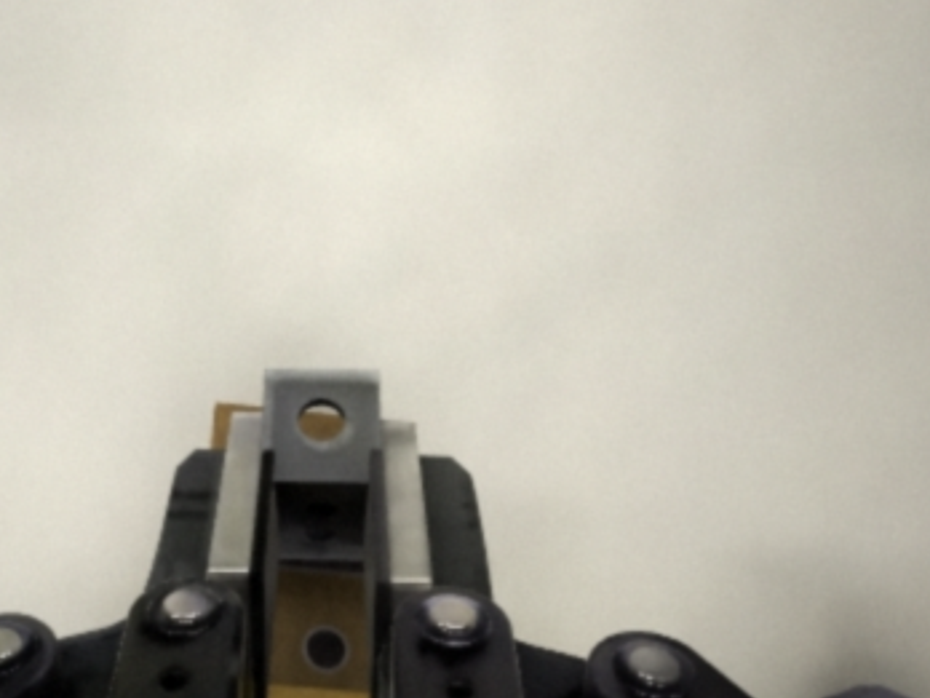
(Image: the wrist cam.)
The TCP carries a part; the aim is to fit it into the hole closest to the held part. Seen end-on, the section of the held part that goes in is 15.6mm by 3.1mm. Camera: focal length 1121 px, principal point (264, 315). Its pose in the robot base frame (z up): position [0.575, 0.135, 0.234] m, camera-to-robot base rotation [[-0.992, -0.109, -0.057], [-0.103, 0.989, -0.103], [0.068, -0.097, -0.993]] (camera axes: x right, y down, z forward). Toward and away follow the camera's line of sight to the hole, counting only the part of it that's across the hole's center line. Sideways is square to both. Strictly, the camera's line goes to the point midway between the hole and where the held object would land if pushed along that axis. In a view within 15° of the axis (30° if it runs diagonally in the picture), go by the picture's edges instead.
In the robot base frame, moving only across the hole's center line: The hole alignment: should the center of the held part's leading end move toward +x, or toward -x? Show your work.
Move to the right ≈ 1.2 mm, along [-0.94, 0.30, 0.15]
Move further from the camera ≈ 1.3 mm, along [-0.34, -0.84, -0.43]
x: 1.2 × -0.94 + 1.3 × -0.34 = -1.6 mm
So: -x
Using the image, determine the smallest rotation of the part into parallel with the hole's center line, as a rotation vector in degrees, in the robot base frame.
[0, -8, -4]
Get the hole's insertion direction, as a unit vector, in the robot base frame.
[0.00, 0.46, -0.89]
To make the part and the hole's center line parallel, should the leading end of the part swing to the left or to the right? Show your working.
Leading end at (320, 550)
20 mm back along its center line: (320, 492)
If it were straight, that would be at (343, 494)
The difference has a component of 21.3 px to the left
At about 7.6 px/mm, that's 21.3 / 7.6 = 2.8 mm
Its rear end leans asin(2.8 / 20) = 8° that way, so its leading end points to the right
So: left
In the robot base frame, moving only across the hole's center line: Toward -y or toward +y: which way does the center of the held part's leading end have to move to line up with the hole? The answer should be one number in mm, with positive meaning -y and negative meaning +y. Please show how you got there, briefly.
Move to the right ≈ 1.2 mm, along [-0.94, 0.30, 0.15]
Move further from the camera ≈ 1.3 mm, along [-0.34, -0.84, -0.43]
y: 1.2 × 0.3 + 1.3 × -0.84 = -0.7 mm
So: 0.7
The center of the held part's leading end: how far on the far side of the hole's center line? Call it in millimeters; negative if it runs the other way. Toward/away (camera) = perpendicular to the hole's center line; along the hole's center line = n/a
-1.3
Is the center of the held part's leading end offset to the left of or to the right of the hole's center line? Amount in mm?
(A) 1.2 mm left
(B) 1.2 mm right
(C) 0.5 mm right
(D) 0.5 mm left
A
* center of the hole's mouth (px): (328, 552)
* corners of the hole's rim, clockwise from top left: (270, 529), (387, 540), (387, 575), (268, 564)
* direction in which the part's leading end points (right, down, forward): [0.04, 0.55, 0.83]
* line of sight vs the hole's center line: 23°
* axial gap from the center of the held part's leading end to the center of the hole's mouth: 2.5 mm
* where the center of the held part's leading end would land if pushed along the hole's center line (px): (318, 556)
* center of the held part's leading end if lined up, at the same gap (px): (331, 546)
